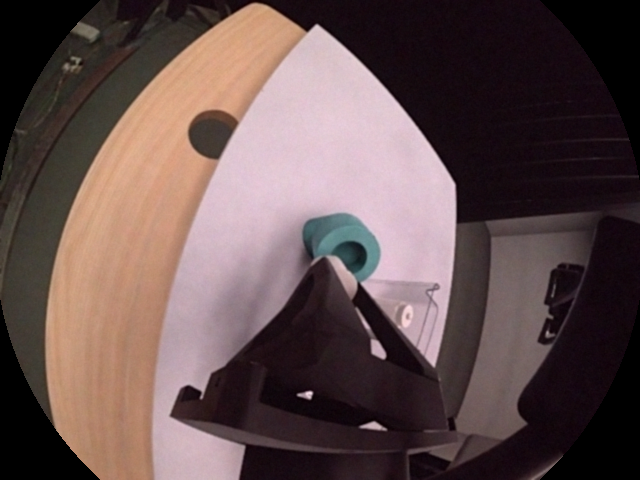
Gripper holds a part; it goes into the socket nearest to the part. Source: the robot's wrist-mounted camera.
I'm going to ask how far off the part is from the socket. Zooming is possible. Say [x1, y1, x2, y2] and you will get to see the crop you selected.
[260, 200, 400, 340]
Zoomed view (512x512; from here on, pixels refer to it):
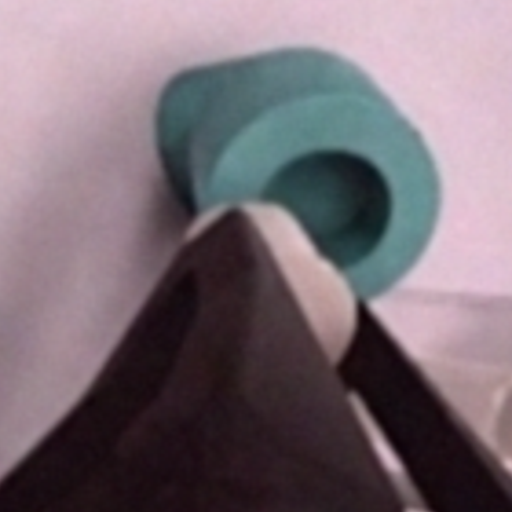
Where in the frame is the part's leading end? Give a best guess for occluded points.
(243, 259)
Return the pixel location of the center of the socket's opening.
(324, 214)
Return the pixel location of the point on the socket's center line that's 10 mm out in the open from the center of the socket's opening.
(336, 239)
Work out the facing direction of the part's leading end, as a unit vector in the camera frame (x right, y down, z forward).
[-0.16, -0.30, 0.94]
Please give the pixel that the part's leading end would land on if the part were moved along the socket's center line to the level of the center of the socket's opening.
(240, 250)
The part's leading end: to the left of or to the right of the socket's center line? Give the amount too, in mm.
Left, 17 mm
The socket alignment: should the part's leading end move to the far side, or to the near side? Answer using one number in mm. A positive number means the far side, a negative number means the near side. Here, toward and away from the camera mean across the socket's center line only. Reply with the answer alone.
-2
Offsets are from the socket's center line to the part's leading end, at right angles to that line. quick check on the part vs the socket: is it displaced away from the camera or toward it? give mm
away from the camera, 2 mm
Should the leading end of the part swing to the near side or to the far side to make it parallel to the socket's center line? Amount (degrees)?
Near side, 3°
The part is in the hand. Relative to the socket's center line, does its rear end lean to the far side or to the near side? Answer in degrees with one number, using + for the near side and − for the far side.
3
